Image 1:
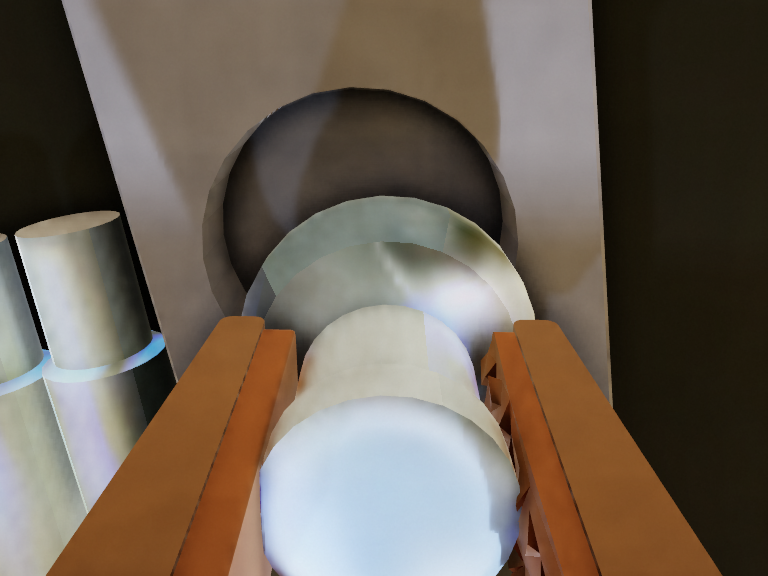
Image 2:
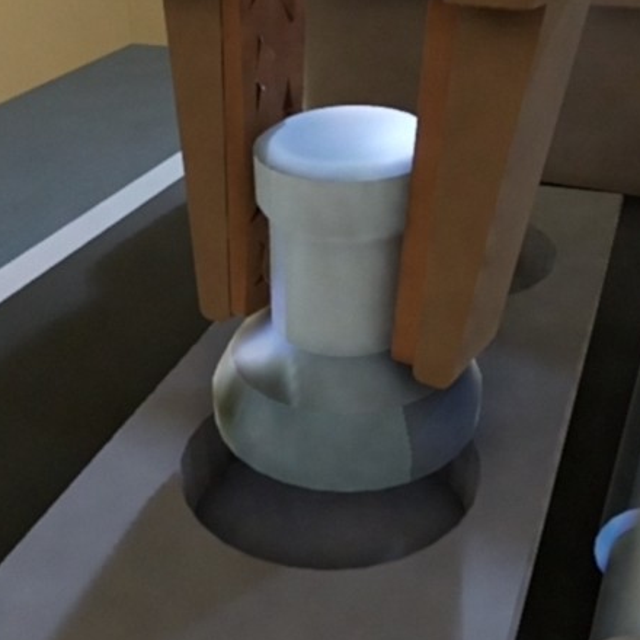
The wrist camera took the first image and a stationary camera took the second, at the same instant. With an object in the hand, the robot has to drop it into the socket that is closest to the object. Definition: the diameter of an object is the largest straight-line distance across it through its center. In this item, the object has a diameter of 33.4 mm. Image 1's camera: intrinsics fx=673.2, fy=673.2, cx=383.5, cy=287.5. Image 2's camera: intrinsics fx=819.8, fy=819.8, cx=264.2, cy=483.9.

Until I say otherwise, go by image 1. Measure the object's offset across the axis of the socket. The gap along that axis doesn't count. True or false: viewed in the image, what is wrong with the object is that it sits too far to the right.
True
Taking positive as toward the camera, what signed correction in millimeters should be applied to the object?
+10.1 mm
